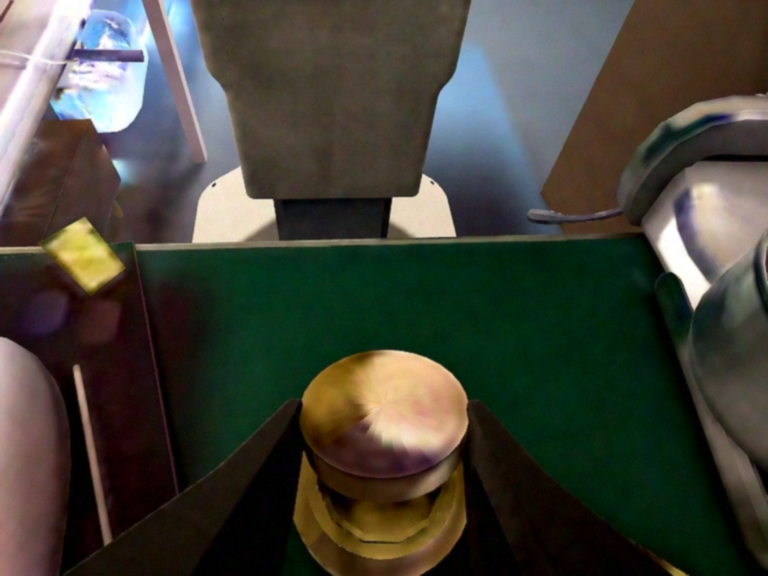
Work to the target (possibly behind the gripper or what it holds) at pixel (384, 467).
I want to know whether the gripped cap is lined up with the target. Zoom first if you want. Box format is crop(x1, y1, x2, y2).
crop(190, 226, 540, 576)
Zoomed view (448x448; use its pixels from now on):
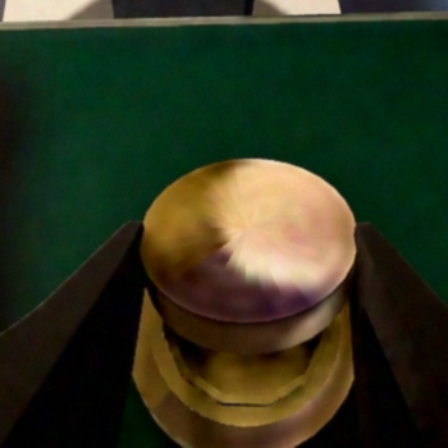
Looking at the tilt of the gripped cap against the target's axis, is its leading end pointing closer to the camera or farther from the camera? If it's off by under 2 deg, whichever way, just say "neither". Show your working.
Leading end at [249, 259]
10 mm back along its center line: [248, 222]
If it were straight, that would be at [254, 242]
The difference has a component of 19.0 px farther from the camera
At about 5.32 px/mm, that's 19.0 / 5.32 = 3.6 mm
Its rear end leans asin(3.6 / 10) = 21° that way, so its leading end points closer to the camera
So: closer
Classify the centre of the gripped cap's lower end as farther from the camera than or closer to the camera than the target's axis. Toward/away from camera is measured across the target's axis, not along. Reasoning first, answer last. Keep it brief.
Leading end at [249, 259], target at [248, 309]
Gap along the axis ≈ 10.4 mm
Pushed straight on, it lands at [245, 275]
Its miss has a component of 31.7 px farther from the camera
Scale that way ≈ 5.0 px/mm
Offset = 31.7 / 5.0 = 6.3 mm
So: farther
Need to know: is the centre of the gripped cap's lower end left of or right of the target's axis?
left
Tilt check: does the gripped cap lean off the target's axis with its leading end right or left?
right
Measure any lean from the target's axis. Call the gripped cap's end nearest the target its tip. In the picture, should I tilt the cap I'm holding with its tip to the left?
Yes
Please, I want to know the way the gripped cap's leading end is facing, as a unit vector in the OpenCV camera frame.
[0.02, 0.85, 0.53]
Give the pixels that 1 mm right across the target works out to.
5.0
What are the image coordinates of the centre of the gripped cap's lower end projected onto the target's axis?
[253, 296]
